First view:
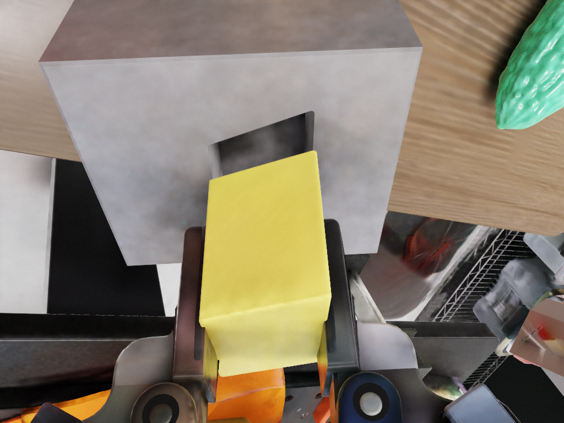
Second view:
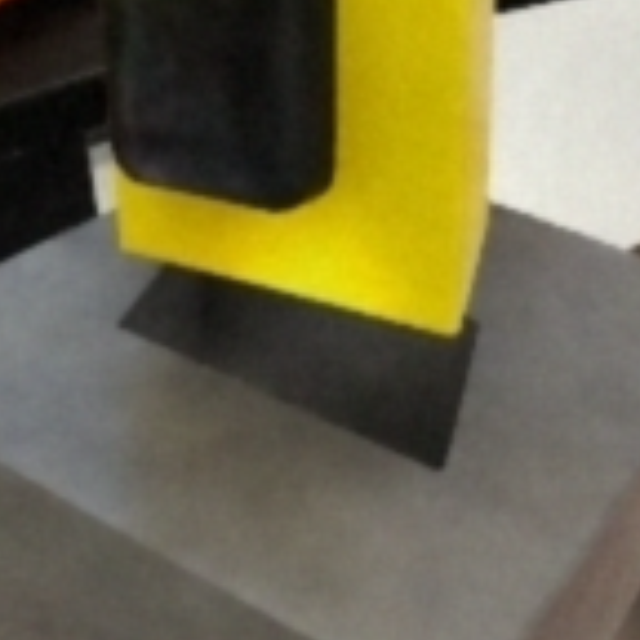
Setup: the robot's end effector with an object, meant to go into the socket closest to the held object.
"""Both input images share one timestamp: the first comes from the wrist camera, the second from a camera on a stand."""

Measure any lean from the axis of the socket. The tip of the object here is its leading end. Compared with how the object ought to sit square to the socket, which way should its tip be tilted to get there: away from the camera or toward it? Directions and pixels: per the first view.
Away from the camera

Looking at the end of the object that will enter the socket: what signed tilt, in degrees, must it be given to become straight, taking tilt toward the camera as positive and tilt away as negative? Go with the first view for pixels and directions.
-7°
